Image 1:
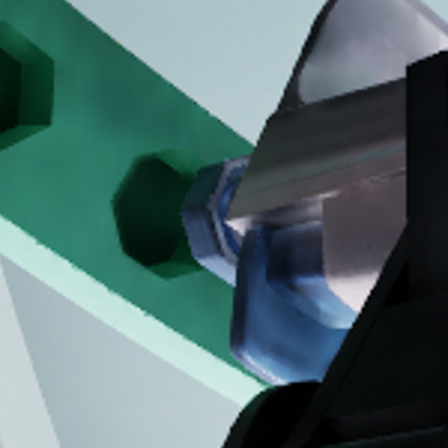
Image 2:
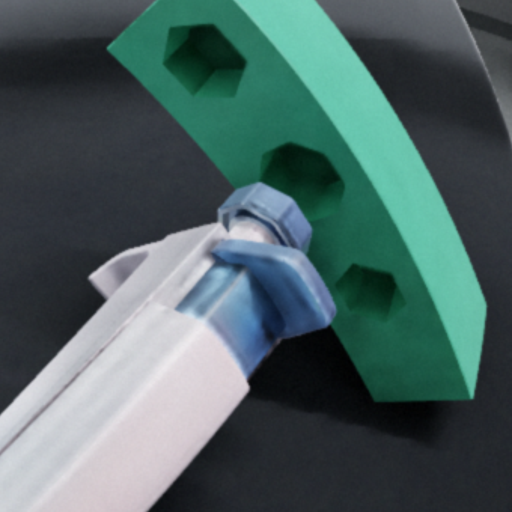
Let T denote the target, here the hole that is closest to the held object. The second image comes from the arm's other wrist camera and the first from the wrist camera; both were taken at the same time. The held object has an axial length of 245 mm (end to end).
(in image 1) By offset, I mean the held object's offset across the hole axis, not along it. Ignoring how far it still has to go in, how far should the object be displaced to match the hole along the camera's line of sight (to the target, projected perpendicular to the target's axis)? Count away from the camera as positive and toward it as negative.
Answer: -1.9 mm
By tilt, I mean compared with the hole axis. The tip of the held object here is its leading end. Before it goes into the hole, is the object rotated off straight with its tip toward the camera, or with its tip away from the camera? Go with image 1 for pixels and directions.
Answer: It's rotated with its tip toward the camera.
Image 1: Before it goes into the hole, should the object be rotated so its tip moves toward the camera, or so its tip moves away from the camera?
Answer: It should be rotated so its tip moves away from the camera.
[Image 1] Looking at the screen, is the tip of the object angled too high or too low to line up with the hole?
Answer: Too low
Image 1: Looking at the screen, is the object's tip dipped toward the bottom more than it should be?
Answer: Yes
